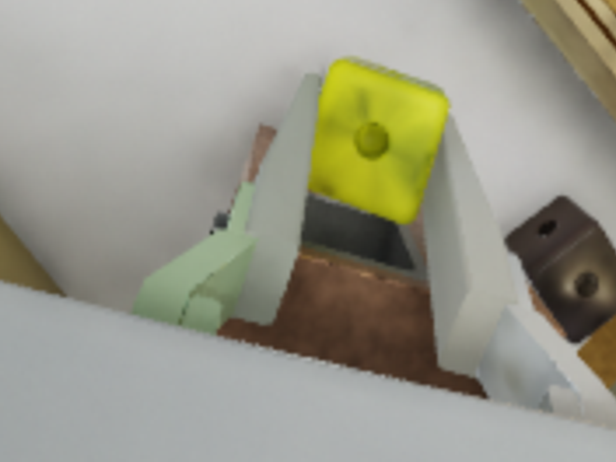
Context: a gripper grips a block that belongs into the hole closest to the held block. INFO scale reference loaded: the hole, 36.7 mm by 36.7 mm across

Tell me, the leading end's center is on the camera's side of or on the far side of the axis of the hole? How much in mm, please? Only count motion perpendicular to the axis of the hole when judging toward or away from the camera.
Can't tell exactly from this view: somewhere between 2.0 mm to the camera's side and 11.0 mm to the far side. A closer look or another angle would help.
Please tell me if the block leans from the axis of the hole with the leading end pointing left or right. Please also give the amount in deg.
1° left
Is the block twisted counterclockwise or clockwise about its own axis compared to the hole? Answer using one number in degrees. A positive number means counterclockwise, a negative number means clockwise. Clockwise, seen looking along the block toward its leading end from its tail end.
-11
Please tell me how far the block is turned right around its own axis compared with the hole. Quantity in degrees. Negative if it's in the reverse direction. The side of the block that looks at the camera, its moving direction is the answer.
-11
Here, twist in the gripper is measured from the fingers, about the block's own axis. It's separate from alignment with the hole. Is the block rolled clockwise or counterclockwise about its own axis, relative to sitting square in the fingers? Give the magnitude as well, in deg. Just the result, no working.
10° clockwise
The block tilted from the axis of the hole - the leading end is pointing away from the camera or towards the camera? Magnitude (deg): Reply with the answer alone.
1° towards
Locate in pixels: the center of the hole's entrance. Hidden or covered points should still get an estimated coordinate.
(345, 227)
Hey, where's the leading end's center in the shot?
(355, 192)
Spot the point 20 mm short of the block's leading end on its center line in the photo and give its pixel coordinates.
(377, 123)
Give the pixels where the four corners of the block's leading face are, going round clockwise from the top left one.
(308, 160), (410, 198), (411, 230), (289, 185)
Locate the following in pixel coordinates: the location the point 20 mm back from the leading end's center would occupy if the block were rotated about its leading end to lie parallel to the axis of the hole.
(376, 123)
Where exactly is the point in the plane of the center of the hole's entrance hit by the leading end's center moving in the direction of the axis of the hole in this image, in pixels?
(344, 227)
